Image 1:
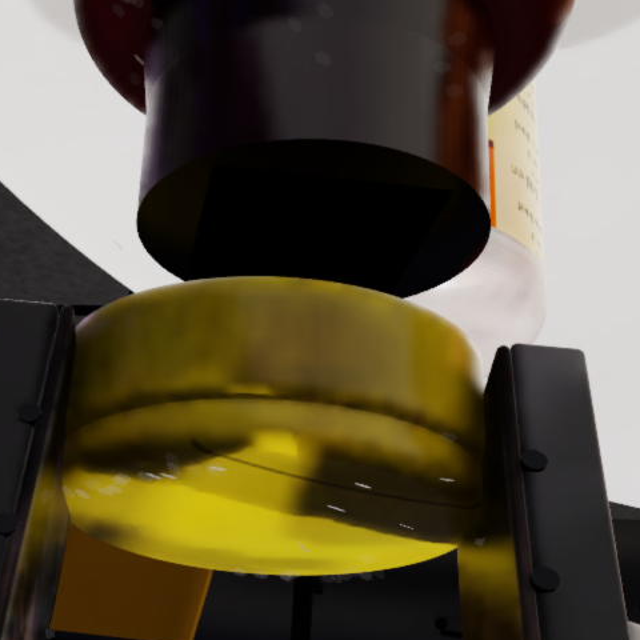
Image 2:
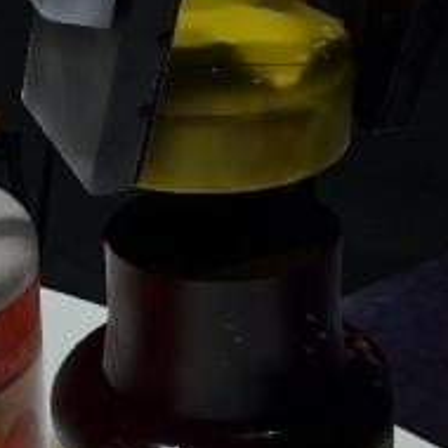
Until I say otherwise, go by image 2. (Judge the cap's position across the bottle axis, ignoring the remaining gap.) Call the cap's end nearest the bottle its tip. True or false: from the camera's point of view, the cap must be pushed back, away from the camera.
False

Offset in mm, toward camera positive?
-8.7 mm

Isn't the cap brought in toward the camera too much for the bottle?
No

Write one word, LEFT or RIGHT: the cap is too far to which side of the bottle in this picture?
LEFT

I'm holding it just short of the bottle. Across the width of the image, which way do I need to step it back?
To the right.

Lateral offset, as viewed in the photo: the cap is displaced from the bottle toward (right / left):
Left
